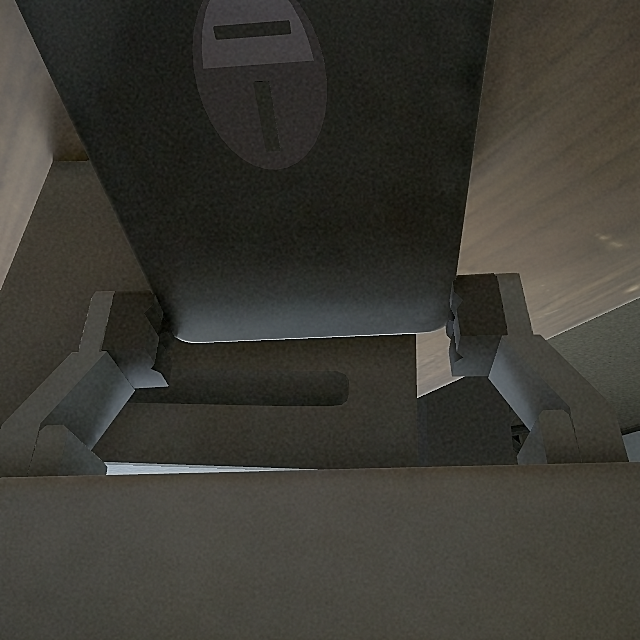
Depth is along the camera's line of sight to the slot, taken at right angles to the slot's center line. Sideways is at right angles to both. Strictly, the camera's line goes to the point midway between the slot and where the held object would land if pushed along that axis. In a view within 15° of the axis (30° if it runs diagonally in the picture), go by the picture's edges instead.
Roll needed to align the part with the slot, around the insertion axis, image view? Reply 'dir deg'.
cw 4

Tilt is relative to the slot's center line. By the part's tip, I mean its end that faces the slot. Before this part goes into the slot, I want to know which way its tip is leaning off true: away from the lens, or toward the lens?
Toward the lens

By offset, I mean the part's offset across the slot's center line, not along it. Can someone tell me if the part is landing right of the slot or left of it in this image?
It's landing right of it.

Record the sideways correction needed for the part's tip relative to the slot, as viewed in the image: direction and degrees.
Right, 3°

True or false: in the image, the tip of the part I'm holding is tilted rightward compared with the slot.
False

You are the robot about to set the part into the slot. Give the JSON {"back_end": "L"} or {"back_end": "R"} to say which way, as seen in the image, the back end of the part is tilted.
{"back_end": "R"}
